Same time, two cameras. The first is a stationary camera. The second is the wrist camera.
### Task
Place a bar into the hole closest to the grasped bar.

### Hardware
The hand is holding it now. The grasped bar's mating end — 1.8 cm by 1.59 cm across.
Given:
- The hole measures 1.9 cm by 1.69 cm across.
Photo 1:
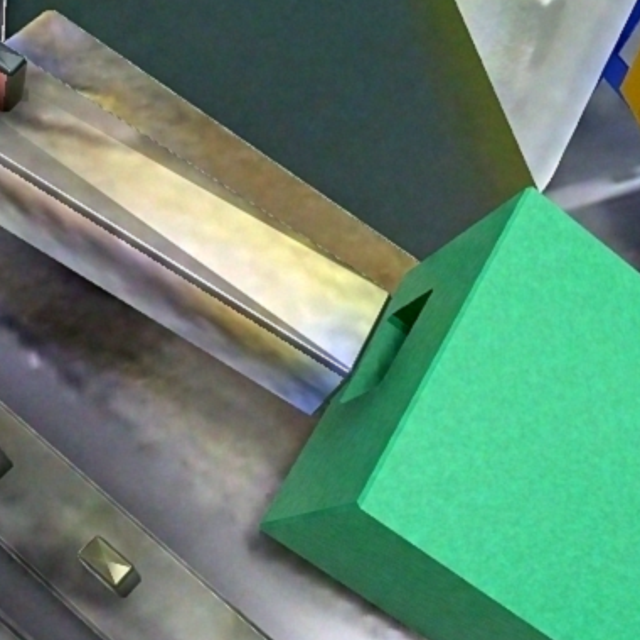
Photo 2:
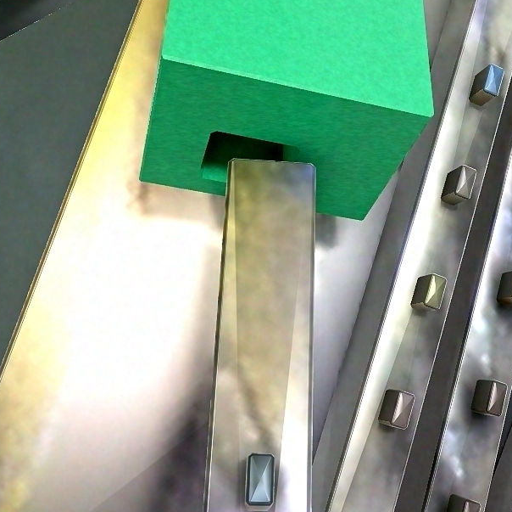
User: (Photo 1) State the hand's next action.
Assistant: Tilt the bar's rear end 4° toward the top of the picture and 5° toward the viewer, pivoting on its leading end. Turn it 11° clockwise, as seen from its rear end. Shift the bar 4 mm toward the top of the picture and 3 mm away from the viewer. Then guide it straight in.
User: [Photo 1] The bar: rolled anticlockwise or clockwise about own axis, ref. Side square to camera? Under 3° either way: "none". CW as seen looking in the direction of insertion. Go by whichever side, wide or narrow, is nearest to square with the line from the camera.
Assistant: anticlockwise
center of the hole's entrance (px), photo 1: (384, 347)
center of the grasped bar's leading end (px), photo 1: (355, 356)
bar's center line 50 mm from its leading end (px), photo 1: (70, 178)
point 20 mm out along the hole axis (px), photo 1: (282, 272)
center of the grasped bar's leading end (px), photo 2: (270, 177)
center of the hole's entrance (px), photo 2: (248, 162)
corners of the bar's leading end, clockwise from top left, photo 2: (228, 155), (316, 161), (308, 198), (228, 193)
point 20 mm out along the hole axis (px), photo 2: (242, 242)
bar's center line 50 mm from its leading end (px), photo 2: (260, 412)
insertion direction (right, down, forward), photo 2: [0.01, -0.85, 0.53]
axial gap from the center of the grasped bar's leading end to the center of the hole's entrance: 4 mm
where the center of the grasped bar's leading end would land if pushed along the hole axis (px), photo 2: (271, 163)
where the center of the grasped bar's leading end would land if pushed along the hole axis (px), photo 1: (374, 370)
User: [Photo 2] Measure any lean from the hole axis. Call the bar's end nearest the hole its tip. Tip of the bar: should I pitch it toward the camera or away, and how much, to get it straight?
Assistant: Away, 6°
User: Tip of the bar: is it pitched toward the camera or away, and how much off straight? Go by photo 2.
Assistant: Toward, 6°
